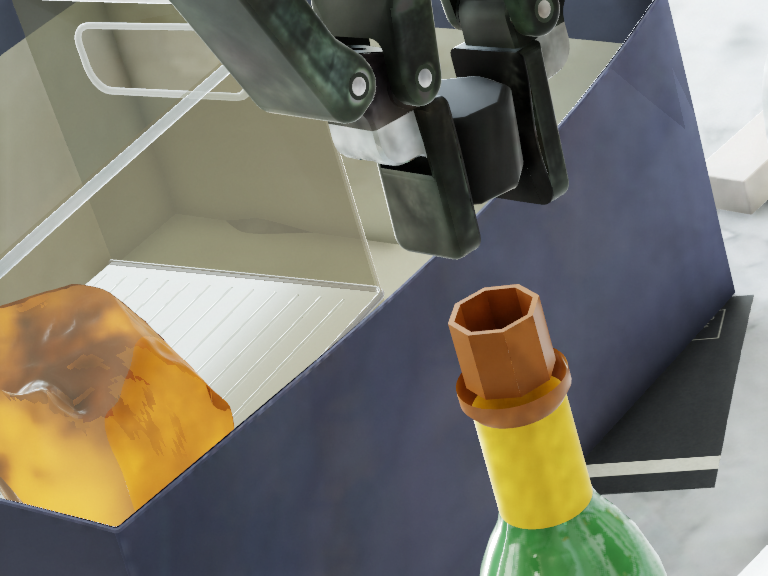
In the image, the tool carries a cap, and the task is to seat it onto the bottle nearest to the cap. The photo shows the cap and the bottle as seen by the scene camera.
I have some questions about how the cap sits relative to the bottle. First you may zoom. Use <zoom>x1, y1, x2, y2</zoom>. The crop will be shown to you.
<zoom>310, 60, 670, 420</zoom>
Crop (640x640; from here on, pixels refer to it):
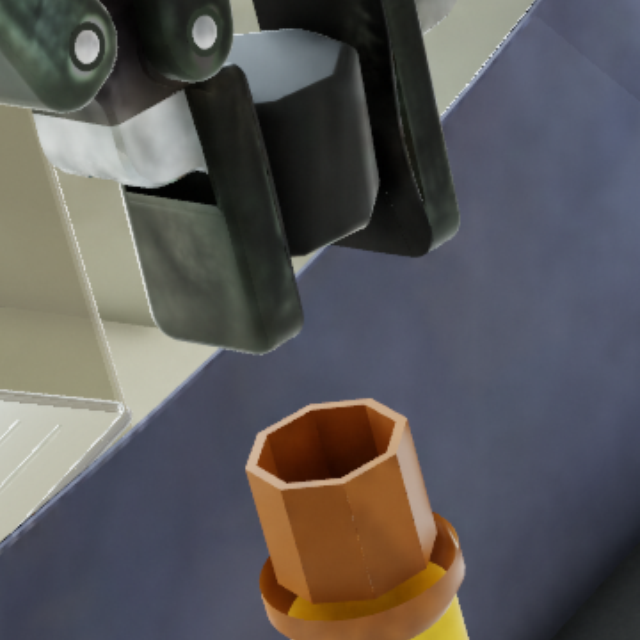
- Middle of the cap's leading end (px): (280, 220)
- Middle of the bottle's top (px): (325, 443)
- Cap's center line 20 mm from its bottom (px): (254, 78)
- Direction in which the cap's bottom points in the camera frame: [0.18, 0.88, 0.45]
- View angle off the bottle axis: 60°
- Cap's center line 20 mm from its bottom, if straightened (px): (243, 84)
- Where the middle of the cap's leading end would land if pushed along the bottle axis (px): (336, 425)
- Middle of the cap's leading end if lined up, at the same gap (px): (269, 237)
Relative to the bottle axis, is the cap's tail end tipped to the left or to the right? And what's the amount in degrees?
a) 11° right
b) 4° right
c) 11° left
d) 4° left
b
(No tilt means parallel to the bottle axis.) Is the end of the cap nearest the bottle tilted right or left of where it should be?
left
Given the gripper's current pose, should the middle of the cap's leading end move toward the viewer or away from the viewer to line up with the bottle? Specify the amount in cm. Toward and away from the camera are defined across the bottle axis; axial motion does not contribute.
Toward, 0.4 cm
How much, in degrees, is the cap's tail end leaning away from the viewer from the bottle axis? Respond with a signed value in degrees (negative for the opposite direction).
3
